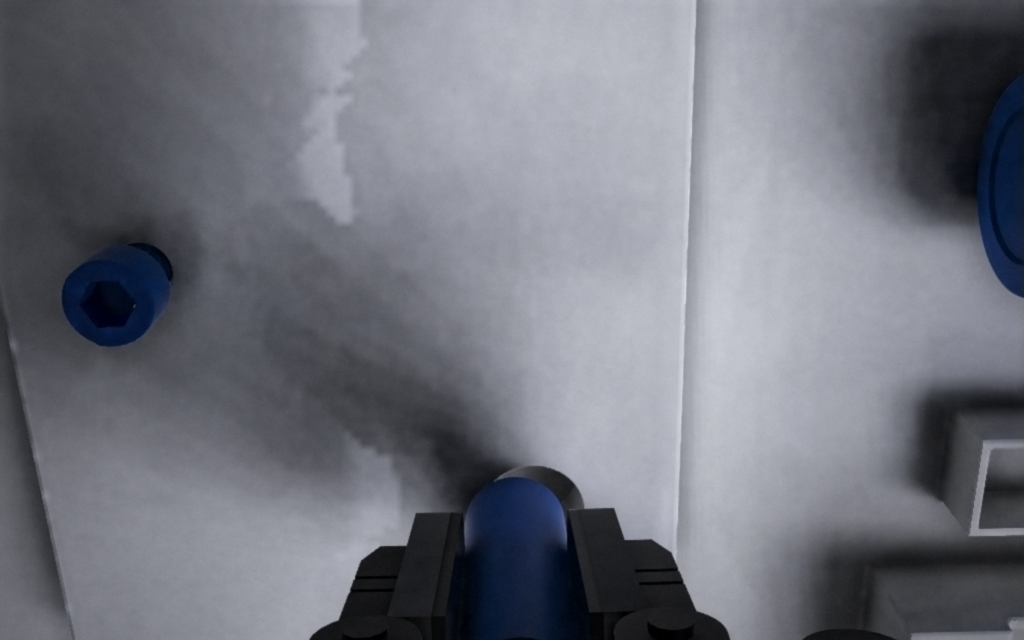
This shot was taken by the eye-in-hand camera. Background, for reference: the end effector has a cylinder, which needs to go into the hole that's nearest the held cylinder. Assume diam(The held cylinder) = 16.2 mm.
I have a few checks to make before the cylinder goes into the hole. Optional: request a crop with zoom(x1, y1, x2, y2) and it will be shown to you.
zoom(390, 380, 650, 640)
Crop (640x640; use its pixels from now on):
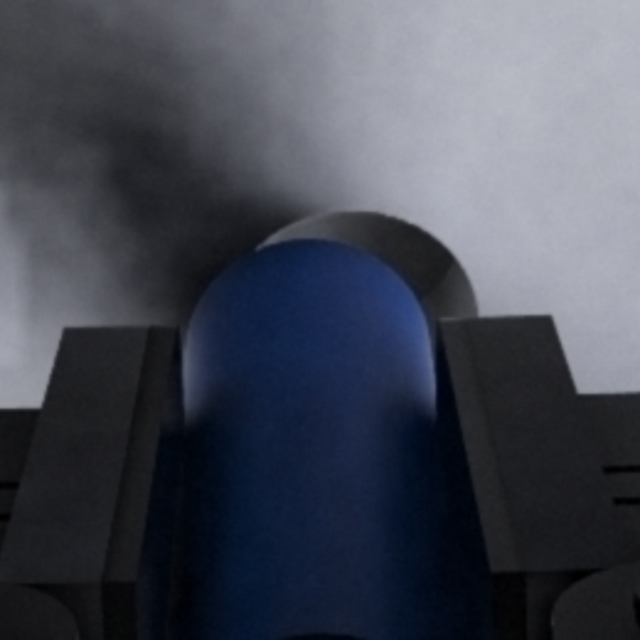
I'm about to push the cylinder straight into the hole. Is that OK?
Not yet. Tilt the cylinder's rear end 7° farther from the camera, pivoting on its leading end. Move the cylinder 3 mm right. Then slide it straight in.
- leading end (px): [307, 349]
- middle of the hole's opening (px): [351, 322]
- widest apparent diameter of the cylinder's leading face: 243 px
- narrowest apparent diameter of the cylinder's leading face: 222 px
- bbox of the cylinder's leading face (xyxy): [186, 235, 429, 459]
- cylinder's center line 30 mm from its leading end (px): [314, 583]
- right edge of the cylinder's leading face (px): [429, 345]
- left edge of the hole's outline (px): [226, 325]
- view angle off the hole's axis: 31°
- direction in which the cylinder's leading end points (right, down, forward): [-0.01, -0.25, 0.97]
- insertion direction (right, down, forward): [0.00, -0.36, 0.93]
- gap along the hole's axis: 3 mm
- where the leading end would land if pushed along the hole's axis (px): [307, 325]
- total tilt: 7°
